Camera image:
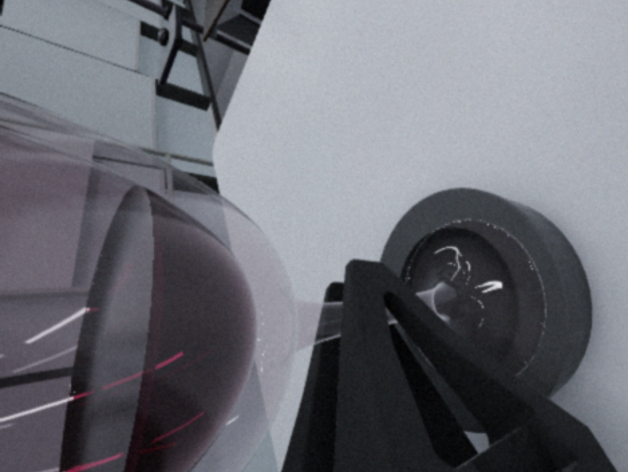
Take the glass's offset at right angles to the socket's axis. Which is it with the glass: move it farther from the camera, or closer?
Move it farther from the camera, 14.6 mm.

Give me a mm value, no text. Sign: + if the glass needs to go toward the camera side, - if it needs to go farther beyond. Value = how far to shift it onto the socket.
-14.6

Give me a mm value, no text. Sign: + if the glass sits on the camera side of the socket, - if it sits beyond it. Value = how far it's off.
14.6

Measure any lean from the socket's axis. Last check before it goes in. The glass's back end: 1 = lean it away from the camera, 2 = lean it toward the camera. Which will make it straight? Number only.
1

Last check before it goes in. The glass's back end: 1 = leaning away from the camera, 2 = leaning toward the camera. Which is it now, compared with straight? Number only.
2

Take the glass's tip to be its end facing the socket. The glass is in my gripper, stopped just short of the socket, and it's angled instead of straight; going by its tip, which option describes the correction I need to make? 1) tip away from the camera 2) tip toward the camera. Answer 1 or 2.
2
